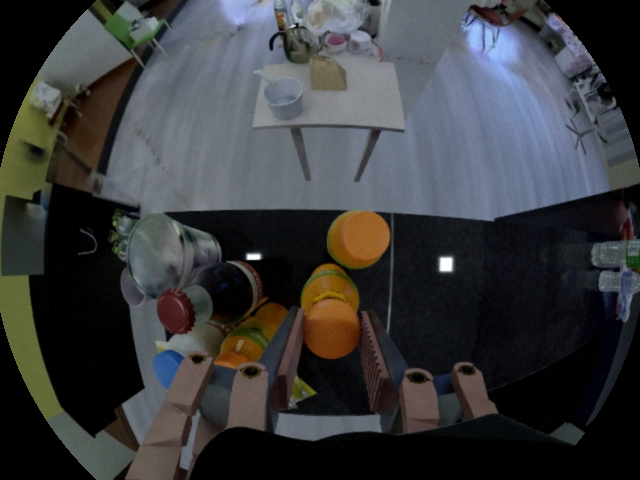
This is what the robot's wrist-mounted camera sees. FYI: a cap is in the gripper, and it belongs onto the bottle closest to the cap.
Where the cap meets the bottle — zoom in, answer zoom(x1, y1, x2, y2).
zoom(270, 260, 370, 360)
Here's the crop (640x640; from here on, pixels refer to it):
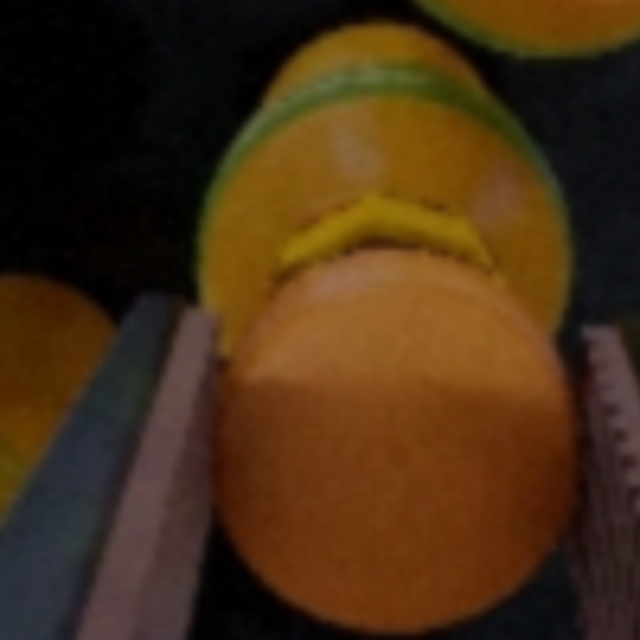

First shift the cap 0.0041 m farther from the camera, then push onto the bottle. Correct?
Not yet. That move goes the wrong way. Swing the cap's back end 6° farther from the camera, pivoting on its leading end. Move the cap 0.0041 m closer to the camera. Then push it straight on.

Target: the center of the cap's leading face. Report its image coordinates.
(392, 420)

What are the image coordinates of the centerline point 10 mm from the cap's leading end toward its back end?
(394, 445)

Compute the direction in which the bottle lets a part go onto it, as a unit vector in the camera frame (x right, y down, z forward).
[0.03, 0.05, 1.00]

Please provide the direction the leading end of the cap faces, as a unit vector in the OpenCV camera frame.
[0.03, 0.16, 0.99]

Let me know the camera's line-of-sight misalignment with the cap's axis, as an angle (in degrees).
12

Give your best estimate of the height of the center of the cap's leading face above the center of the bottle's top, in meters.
0.0090

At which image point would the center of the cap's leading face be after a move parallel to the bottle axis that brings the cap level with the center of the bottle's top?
(391, 391)
